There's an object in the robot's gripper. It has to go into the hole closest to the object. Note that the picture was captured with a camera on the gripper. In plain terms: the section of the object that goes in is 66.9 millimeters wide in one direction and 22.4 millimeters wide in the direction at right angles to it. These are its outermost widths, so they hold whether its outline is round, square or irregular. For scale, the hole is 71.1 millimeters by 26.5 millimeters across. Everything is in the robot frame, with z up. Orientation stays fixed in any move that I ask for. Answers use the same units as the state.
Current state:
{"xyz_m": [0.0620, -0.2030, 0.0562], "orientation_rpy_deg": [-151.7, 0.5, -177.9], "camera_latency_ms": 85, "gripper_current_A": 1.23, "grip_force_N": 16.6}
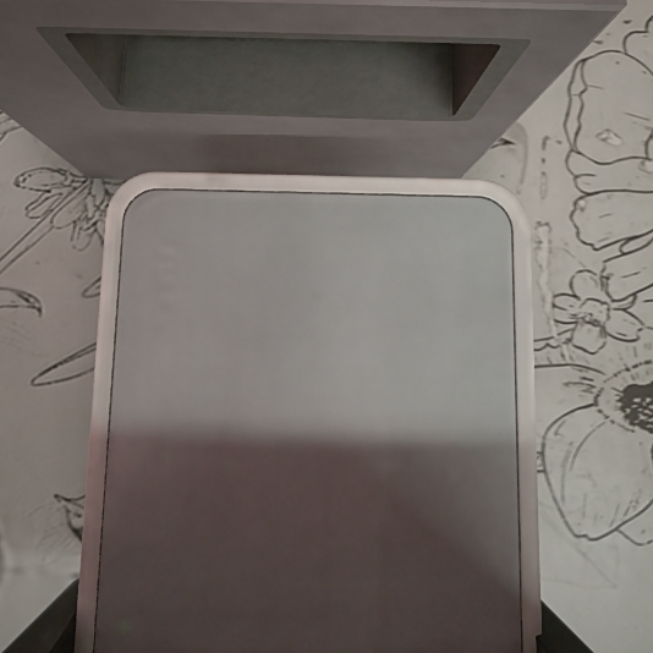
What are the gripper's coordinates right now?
[0.0620, -0.2030, 0.0562]

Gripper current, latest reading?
1.23 A

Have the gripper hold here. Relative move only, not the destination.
[0.0000, 0.0000, 0.0000]
